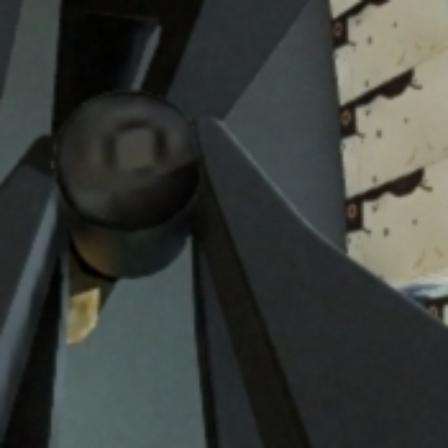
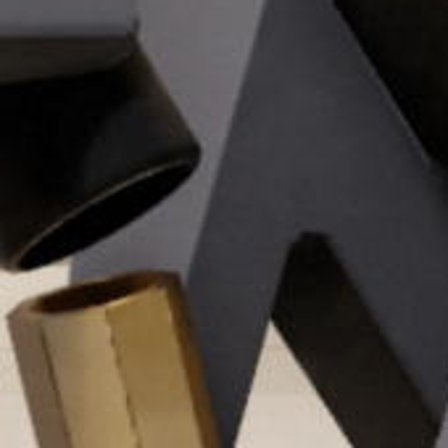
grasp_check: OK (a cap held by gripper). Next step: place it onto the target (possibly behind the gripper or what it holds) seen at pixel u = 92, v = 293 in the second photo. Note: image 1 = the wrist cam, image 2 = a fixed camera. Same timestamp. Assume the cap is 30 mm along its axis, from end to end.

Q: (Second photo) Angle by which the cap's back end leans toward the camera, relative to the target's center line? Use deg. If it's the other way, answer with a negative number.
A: -21

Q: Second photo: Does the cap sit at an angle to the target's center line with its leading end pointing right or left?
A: Right

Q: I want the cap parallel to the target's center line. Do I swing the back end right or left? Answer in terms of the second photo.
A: Right

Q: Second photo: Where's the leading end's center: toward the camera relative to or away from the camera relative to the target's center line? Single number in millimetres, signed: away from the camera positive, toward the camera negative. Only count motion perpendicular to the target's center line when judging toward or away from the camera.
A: +0.3
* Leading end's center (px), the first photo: [130, 222]
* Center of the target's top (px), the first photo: [107, 240]
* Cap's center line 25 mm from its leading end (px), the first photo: [128, 169]
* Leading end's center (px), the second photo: [104, 217]
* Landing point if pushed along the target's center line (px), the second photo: [120, 286]
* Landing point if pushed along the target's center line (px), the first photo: [115, 229]
